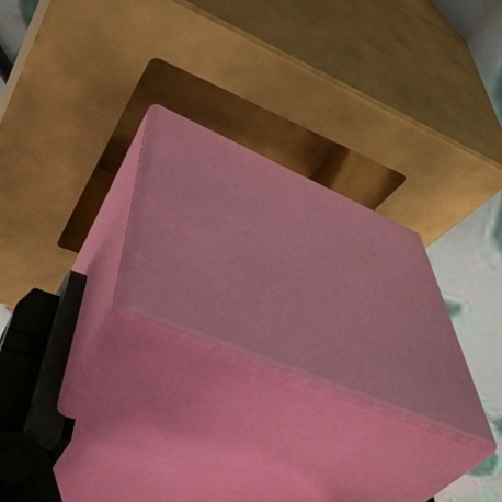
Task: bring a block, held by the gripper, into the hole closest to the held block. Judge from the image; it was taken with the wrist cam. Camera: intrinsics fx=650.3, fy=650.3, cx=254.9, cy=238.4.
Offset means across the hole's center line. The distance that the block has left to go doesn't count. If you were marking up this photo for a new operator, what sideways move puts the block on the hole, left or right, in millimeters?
Left, 1.0 mm
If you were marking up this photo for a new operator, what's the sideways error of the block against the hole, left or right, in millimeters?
Right, 1.0 mm
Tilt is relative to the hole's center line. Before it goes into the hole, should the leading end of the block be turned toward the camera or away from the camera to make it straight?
toward
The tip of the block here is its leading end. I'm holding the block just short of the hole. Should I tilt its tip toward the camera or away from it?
Toward the camera.
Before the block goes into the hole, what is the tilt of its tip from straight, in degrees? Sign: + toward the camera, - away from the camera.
-10°
